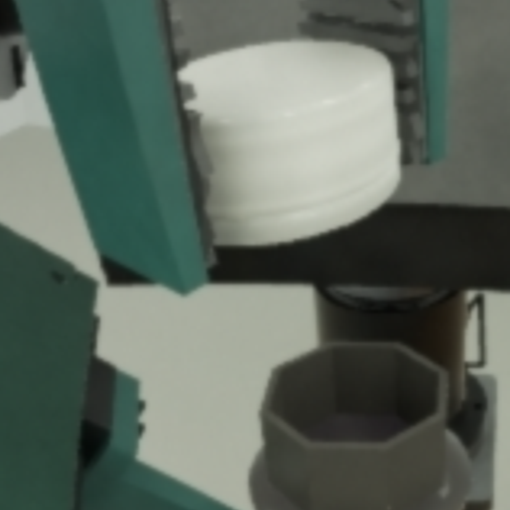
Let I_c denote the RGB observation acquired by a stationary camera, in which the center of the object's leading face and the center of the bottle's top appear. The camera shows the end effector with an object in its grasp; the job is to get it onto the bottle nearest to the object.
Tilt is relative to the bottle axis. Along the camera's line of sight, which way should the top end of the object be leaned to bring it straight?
Away from the camera

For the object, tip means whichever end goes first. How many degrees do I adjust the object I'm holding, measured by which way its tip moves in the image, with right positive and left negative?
-3°

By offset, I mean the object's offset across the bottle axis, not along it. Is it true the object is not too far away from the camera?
No

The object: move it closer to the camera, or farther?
Closer

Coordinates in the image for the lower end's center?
(277, 188)

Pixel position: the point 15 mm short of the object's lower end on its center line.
(265, 97)

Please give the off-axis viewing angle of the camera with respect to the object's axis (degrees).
66°

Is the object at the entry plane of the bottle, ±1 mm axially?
No

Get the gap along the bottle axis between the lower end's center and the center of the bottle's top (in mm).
31 mm

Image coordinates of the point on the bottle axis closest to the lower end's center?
(347, 211)

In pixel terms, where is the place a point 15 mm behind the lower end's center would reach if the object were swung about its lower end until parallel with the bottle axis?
(271, 95)

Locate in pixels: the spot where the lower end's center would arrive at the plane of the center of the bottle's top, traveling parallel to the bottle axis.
(293, 358)
